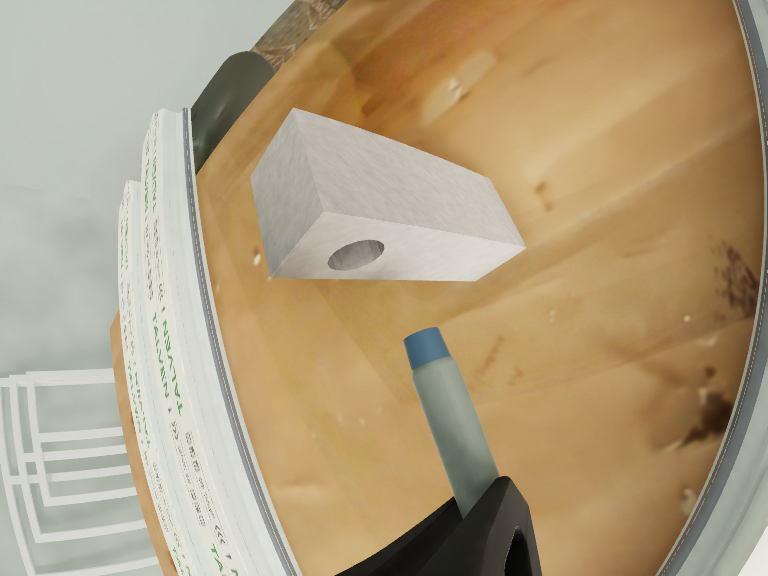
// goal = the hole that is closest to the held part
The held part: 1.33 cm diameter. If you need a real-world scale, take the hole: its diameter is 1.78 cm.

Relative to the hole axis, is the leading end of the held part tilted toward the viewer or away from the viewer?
Away
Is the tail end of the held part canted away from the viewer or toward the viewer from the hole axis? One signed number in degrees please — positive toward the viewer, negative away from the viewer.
+2
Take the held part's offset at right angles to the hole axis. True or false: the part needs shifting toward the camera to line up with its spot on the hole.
True
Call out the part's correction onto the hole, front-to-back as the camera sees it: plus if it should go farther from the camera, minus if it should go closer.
-1.8 mm
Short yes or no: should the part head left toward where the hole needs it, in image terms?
Yes
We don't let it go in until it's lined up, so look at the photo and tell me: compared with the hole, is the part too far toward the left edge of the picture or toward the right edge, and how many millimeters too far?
Toward the right edge, 9.9 mm
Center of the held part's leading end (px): (420, 335)
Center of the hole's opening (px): (356, 256)
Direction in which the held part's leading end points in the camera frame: [-0.32, -0.88, 0.36]
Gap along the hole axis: 28.9 mm
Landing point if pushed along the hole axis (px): (387, 247)
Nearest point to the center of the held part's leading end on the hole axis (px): (387, 345)
